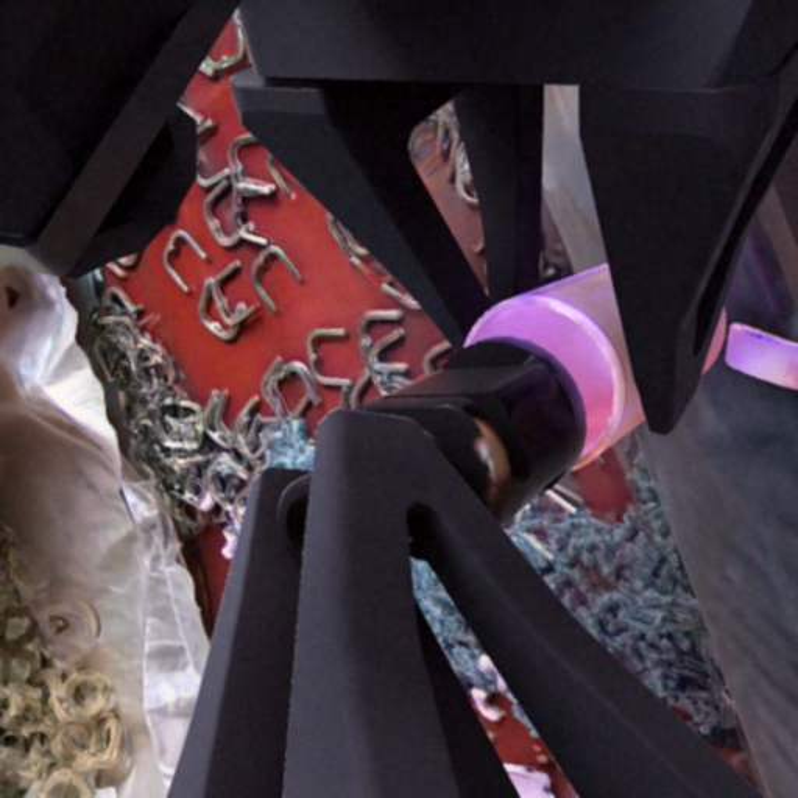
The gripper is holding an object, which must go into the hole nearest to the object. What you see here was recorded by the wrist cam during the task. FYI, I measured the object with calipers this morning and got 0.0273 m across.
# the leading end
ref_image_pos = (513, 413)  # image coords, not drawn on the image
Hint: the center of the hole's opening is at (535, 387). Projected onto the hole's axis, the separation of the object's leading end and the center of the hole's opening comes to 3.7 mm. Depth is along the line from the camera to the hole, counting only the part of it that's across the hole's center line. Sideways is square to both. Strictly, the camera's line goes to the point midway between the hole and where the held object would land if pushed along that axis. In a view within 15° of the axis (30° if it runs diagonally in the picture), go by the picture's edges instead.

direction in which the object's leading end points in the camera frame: [0.56, -0.27, 0.79]
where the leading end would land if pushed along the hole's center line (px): (523, 407)
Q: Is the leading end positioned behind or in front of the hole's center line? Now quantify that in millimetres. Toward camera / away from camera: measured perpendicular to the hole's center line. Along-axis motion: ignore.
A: 4 mm behind
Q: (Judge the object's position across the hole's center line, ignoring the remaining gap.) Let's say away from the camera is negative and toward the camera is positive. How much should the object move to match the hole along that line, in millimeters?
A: +4 mm
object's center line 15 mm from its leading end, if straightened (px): (467, 439)
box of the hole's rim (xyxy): [464, 306, 612, 465]
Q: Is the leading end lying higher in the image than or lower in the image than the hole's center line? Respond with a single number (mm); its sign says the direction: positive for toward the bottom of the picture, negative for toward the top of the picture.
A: 2
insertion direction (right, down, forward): [0.58, -0.26, 0.78]
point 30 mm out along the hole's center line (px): (440, 438)
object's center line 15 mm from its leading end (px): (469, 440)
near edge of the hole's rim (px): (600, 350)
